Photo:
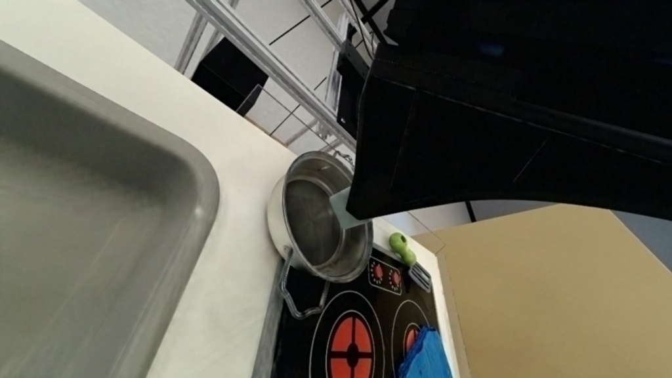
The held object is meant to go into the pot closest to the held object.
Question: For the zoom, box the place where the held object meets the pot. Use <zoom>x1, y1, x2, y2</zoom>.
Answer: <zoom>200, 90, 460, 350</zoom>
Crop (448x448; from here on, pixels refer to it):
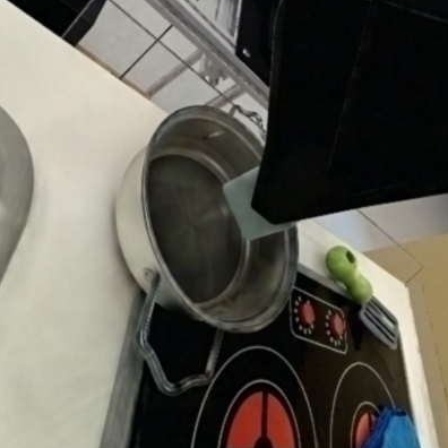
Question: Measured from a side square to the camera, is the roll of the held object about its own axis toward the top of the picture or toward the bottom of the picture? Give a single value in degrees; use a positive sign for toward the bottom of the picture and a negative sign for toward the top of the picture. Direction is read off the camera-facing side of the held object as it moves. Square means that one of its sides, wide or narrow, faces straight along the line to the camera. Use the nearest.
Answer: 4
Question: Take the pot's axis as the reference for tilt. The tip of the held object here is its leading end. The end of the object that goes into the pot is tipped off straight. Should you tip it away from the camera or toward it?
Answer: toward
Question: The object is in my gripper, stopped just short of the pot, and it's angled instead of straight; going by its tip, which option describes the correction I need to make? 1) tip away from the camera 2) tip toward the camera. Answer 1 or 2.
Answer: 2
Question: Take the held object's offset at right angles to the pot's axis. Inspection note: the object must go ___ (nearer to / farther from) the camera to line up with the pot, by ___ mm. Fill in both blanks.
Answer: Farther from, 6.6 mm
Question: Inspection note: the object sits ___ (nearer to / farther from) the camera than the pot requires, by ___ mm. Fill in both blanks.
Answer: Nearer to, 6.6 mm
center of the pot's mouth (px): (236, 209)
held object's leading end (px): (249, 205)
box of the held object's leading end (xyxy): [218, 171, 277, 243]
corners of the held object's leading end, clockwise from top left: (218, 186), (253, 171), (277, 221), (244, 243)
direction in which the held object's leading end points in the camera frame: [-0.65, 0.35, 0.67]
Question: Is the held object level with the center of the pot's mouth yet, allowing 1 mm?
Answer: no
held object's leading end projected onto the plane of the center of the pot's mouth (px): (227, 213)
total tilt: 7°
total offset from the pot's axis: 6.6 mm
